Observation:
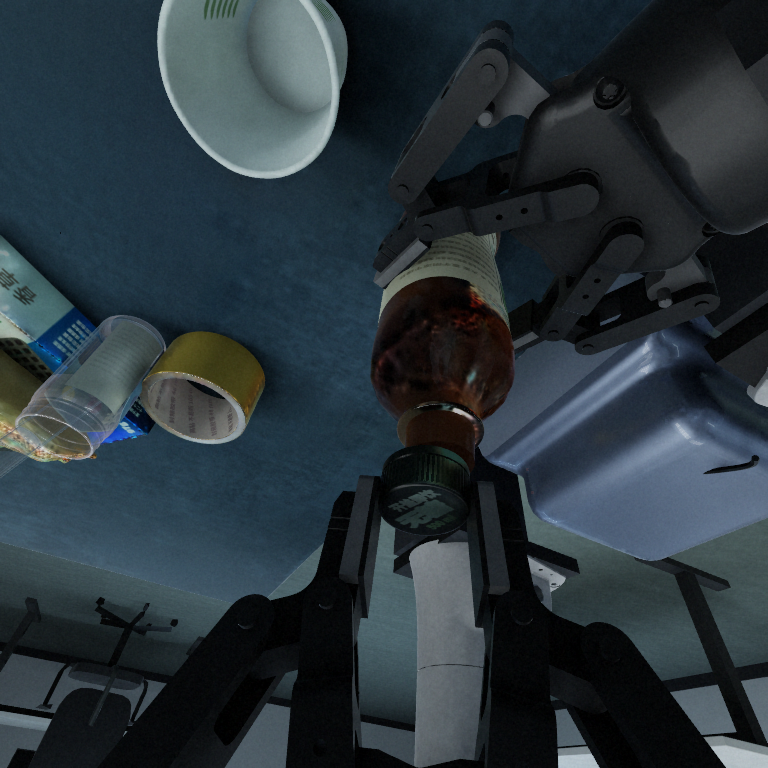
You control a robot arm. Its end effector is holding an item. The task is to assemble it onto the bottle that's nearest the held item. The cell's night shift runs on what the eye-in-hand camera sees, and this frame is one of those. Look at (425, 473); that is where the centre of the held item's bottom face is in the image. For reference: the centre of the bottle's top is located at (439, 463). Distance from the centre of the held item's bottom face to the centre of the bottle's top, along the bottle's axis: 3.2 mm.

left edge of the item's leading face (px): (382, 472)
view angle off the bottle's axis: 54°
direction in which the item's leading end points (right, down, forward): [0.09, -0.64, 0.76]
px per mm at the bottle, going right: 2.8
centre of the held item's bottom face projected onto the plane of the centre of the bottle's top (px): (425, 466)
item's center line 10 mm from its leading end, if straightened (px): (424, 498)
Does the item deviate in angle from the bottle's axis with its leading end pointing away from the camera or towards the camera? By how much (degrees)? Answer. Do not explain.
4° away
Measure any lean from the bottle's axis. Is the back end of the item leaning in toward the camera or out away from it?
toward
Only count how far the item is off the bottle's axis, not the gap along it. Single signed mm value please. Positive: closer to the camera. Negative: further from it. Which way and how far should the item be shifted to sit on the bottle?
2
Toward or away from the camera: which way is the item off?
Away from the camera
